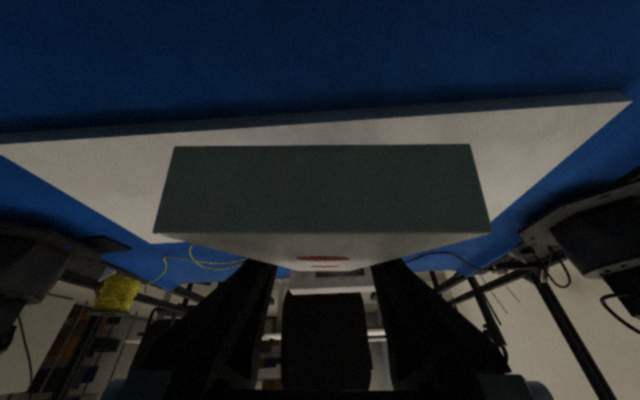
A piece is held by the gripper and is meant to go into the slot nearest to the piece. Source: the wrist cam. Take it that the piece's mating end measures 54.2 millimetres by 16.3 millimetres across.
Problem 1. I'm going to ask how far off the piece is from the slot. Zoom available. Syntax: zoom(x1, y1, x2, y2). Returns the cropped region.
zoom(180, 110, 400, 330)
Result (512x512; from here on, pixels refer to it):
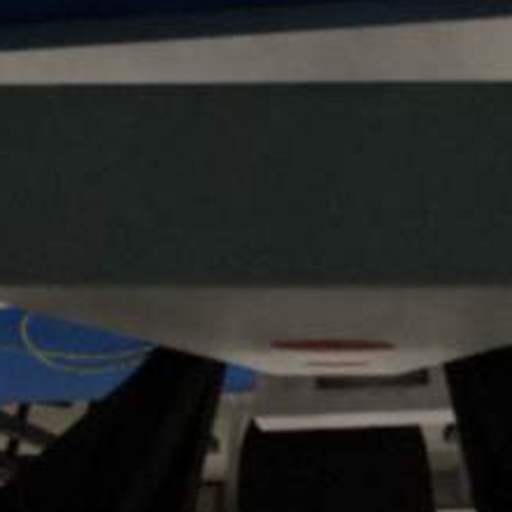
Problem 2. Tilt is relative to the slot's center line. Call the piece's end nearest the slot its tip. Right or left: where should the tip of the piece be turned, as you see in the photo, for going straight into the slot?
right
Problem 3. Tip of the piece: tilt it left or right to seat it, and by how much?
Right by 1.7°
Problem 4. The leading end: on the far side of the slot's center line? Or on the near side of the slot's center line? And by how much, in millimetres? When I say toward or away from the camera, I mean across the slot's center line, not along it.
near side, 5 mm
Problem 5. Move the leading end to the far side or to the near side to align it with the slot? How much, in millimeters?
far side, 5 mm
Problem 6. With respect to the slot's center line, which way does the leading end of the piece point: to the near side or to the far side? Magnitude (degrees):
far side, 15.4 degrees
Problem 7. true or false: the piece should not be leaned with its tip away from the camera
true
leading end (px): (335, 357)
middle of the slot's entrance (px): (370, 367)
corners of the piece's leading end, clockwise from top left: (278, 339), (392, 339), (394, 375), (277, 375)
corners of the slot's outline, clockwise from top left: (313, 350), (424, 345), (430, 384), (314, 389)
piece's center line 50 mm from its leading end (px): (335, 349)
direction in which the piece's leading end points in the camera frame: [0.02, 0.33, 0.94]
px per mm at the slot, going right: 1.9
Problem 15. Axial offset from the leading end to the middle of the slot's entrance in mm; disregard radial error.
Hard to tell from this far: about 12 to 41 mm. A closer look would settle it.
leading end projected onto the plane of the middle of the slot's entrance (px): (336, 374)
